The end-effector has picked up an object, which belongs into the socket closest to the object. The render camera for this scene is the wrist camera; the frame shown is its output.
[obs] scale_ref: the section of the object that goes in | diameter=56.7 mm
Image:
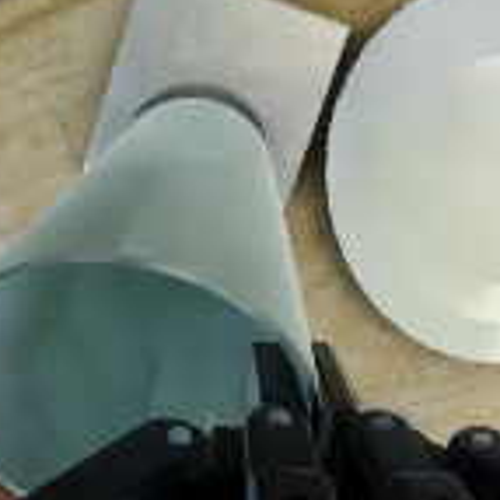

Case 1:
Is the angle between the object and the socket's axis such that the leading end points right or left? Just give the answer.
Right
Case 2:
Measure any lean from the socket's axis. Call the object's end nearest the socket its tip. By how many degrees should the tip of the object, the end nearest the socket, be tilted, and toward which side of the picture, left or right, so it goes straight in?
5° to the left
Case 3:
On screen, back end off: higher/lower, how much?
Lower, 18°
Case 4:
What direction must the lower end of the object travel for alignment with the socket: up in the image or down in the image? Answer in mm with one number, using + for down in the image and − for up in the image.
-1
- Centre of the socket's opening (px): [195, 156]
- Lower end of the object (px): [195, 167]
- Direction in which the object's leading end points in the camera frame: [0.16, -0.67, 0.73]
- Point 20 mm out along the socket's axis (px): [193, 163]
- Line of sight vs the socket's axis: 7°
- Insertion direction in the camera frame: [0.07, -0.42, 0.91]
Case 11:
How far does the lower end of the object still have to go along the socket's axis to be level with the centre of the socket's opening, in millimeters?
Hard to tell when looking along the axis: probably 0 to 25 mm. A side view would help.
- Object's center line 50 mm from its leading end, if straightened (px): [189, 190]
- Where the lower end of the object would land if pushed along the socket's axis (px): [197, 160]
